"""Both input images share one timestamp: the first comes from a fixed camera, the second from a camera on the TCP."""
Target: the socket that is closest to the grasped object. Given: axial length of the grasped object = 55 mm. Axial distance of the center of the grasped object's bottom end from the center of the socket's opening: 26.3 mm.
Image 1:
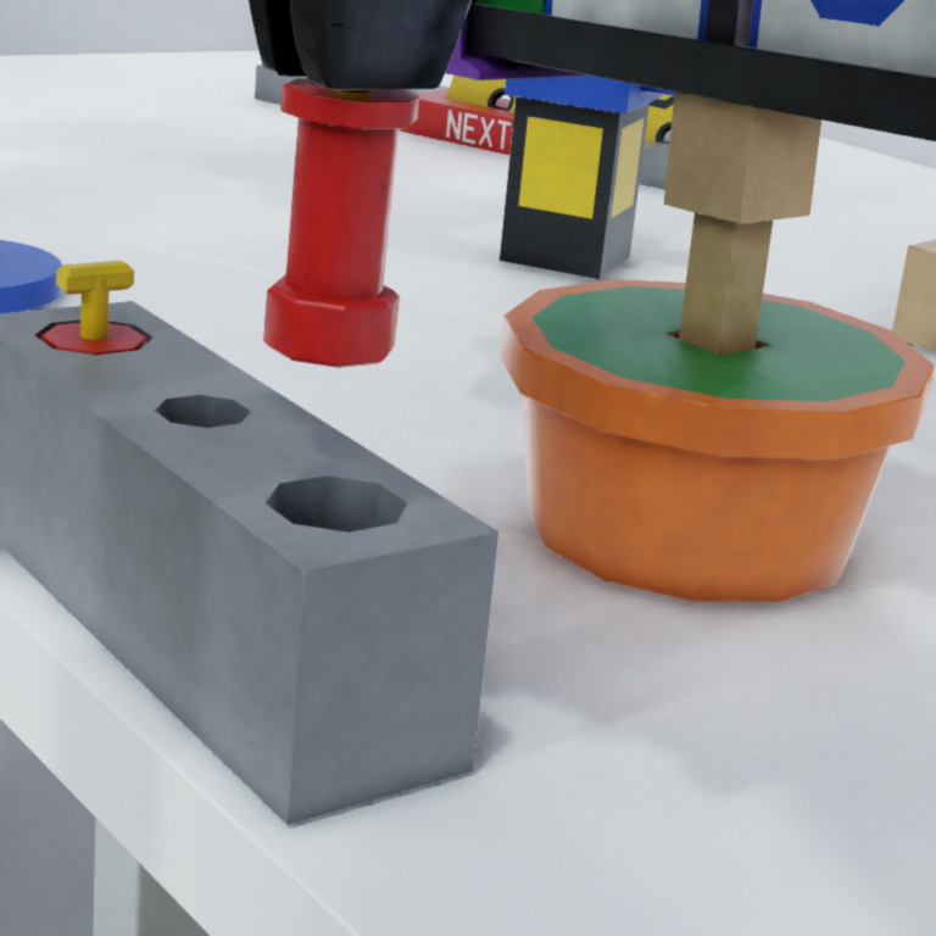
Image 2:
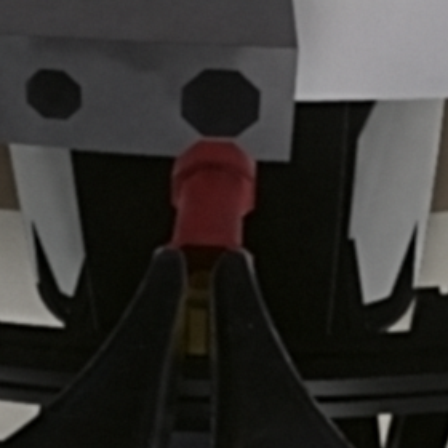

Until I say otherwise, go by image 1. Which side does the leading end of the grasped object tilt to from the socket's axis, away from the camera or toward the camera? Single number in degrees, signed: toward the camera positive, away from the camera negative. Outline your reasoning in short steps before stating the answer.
Leading end at (328, 349)
30 mm back along its center line: (345, 157)
If it were straight, that would be at (341, 157)
The difference has a component of 0.9 px away from the camera
At about 1.4 px/mm, that's 0.9 / 1.4 = 0.6 mm
Its rear end leans asin(0.6 / 30) = 1° that way, so its leading end points toward the camera
=> 1
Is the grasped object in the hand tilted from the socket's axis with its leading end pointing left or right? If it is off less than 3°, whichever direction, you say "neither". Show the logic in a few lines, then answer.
Leading end at (328, 349)
30 mm back along its center line: (345, 157)
If it were straight, that would be at (341, 157)
The difference has a component of 3.8 px right
At about 6.75 px/mm, that's 3.8 / 6.75 = 0.6 mm
Its rear end leans asin(0.6 / 30) = 1° that way, so its leading end points left
=> neither
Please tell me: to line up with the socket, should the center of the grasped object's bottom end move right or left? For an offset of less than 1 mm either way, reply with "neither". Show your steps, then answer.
Leading end at (328, 349), socket at (337, 503)
Gap along the axis ≈ 26.3 mm
Pushed straight in, it lands at (318, 506)
Its miss has a component of 18.5 px left
Scale that way ≈ 6.26 px/mm
Offset = 18.5 / 6.26 = 3.0 mm
=> right
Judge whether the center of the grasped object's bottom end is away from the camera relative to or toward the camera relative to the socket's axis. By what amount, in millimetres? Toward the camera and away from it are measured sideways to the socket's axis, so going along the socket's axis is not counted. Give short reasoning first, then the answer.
Image 1: leading end at (328, 349), socket at (337, 503)
Image 2: leading end at (215, 171), socket at (220, 104)
Let g be the gap along the axis, d the offset away from image 1's camera, and s the offset to the right in image 1
s ≈ -3.0 mm
In image 1 it looks 23.5 mm out along the axis: 0.92 g + 0.38 d = 23.5
In image 2 it looks 0.2 mm across the axis (right is positive): -0.86 d + 0.51 s = 0.2
Solving: g = 26.4 mm, d = -2.0 mm
=> toward, 2.0 mm
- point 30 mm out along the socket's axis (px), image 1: (349, 324)
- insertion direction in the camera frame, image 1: [-0.09, 0.93, 0.36]
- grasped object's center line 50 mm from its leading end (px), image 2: (199, 314)
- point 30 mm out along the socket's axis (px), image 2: (214, 168)
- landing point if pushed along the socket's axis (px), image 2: (220, 115)
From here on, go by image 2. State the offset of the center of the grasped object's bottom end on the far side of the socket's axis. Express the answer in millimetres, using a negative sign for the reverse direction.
3.5
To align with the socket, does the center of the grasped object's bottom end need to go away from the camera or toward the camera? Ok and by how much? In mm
toward, 3.5 mm
